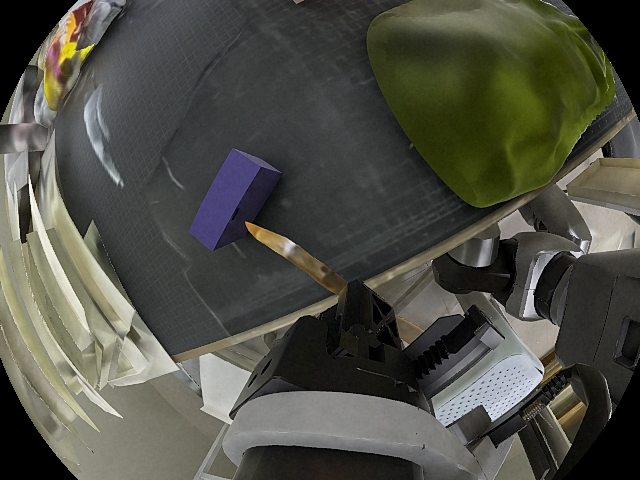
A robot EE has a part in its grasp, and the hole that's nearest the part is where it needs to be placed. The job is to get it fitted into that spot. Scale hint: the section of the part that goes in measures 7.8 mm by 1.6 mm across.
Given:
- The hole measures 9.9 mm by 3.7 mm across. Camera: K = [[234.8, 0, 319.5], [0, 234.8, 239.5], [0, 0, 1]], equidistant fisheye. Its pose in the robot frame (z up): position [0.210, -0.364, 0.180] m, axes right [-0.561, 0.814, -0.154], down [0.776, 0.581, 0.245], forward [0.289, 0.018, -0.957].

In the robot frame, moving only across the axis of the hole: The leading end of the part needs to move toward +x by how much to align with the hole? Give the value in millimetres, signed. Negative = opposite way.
-1

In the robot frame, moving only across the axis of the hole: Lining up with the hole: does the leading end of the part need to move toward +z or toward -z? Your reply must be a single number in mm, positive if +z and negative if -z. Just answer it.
2

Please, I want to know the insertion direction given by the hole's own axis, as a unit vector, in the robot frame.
[0.00, -1.00, 0.00]

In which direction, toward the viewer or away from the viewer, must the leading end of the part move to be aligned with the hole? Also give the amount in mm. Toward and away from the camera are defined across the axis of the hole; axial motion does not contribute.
Toward, 2 mm

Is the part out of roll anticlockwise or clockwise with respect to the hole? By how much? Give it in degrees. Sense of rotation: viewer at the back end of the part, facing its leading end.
Hard to tell from this view: somewhere between 11 deg clockwise and 28 deg anticlockwise. I'd look again from closer, or from another side.

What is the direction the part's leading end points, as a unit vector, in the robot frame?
[0.00, -1.00, 0.02]

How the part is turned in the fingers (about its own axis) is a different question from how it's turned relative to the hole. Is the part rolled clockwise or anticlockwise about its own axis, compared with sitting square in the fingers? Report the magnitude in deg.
Hard to tell from this view: probably between 31 deg clockwise and 8 deg anticlockwise. A closer look or another angle would help.

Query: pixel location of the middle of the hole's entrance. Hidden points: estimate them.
(235,214)

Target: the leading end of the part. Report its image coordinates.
(244,222)

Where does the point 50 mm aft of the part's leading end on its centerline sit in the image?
(309,268)

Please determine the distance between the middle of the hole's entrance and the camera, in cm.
15.2 cm

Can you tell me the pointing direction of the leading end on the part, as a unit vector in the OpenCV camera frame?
[-0.81, -0.58, -0.04]

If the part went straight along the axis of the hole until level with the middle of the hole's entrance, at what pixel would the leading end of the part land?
(235,215)

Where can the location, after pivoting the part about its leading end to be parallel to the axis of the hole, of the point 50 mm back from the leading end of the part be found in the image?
(308,268)
